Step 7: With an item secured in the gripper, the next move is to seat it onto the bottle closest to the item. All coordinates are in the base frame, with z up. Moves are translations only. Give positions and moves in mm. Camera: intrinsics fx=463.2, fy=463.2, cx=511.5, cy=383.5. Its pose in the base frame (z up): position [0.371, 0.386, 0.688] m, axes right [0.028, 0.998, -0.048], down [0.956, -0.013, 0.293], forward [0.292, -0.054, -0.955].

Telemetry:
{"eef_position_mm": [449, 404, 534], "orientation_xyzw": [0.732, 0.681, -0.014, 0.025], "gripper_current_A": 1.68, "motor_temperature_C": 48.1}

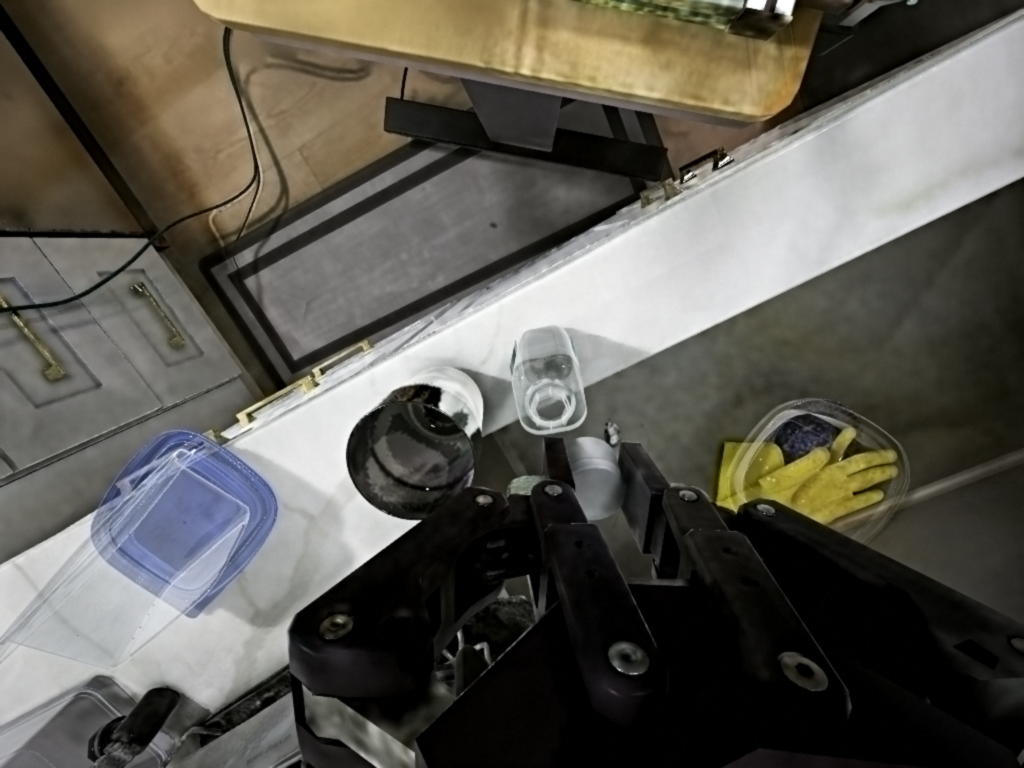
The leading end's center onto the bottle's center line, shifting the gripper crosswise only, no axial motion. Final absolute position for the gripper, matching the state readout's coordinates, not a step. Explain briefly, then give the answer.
Now at [449, 404, 534]
Move by [-6, -11, 0]
x: 449 - 6 = 443
y: 404 - 11 = 393
z: 534 + 0 = 534
Answer: [443, 393, 534]
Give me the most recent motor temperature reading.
48.1 C
